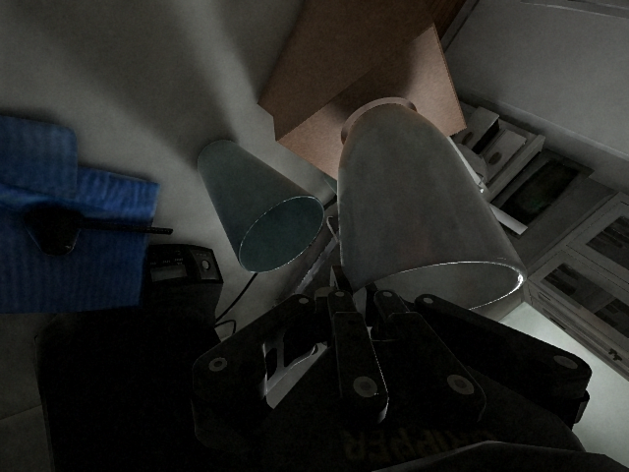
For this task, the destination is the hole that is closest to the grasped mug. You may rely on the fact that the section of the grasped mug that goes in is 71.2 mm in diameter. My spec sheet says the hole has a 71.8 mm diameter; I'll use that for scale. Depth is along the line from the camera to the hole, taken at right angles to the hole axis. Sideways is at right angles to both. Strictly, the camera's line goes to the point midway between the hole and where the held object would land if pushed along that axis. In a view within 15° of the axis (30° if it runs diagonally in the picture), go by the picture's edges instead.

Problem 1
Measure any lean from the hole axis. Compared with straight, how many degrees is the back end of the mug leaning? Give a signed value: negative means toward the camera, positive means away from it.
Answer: -13.2°

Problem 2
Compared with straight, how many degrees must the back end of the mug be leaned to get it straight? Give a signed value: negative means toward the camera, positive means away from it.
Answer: +13.2°

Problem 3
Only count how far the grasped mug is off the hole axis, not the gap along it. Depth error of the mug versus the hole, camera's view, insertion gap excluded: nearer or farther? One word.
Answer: nearer

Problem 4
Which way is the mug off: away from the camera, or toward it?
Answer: toward

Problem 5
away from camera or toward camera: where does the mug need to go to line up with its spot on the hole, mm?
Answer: away from camera, 11 mm
